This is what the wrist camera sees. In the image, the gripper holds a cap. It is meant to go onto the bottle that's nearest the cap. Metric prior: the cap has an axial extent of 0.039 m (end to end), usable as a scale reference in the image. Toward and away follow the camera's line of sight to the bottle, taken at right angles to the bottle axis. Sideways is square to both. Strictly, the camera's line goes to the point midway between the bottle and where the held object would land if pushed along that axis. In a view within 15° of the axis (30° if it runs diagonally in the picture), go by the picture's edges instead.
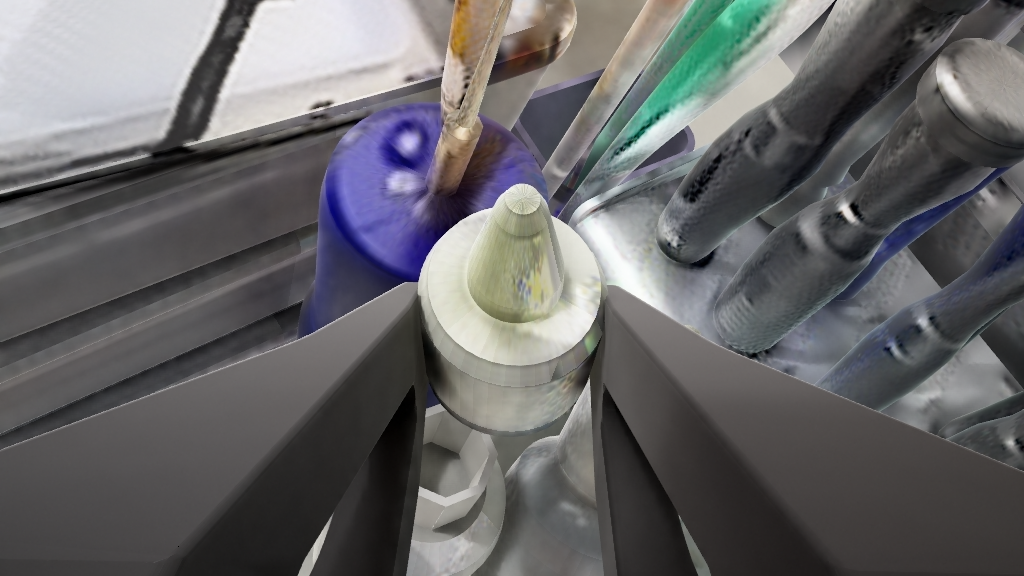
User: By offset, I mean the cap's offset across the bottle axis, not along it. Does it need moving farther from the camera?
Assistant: No.
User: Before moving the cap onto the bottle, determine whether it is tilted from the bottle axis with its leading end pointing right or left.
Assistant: right
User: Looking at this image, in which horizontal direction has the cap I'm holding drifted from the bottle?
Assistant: To the right.
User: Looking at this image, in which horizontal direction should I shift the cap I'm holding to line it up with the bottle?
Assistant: To the left.
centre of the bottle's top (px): (445, 453)
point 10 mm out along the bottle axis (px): (454, 434)
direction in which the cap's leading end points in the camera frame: [-0.03, 0.47, 0.88]
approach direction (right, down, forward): [-0.22, 0.46, 0.86]
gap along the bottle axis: 37 mm
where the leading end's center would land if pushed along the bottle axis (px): (460, 440)
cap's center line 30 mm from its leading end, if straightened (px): (566, 248)
